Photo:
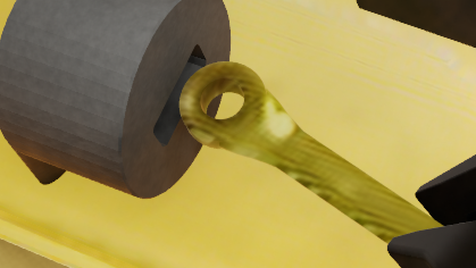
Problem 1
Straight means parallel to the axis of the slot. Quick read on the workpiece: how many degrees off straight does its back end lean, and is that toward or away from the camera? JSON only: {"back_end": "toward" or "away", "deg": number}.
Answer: {"back_end": "toward", "deg": 5}
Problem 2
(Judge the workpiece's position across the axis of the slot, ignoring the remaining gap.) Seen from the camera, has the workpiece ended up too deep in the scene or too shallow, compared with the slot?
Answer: Too shallow
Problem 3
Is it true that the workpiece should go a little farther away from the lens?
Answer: Yes
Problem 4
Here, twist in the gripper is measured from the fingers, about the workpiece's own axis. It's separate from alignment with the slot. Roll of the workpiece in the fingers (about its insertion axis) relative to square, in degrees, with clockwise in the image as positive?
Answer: -3°
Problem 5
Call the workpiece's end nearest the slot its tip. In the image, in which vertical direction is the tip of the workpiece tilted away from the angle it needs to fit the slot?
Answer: Up
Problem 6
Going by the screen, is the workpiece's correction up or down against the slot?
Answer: The correction is down on the screen.
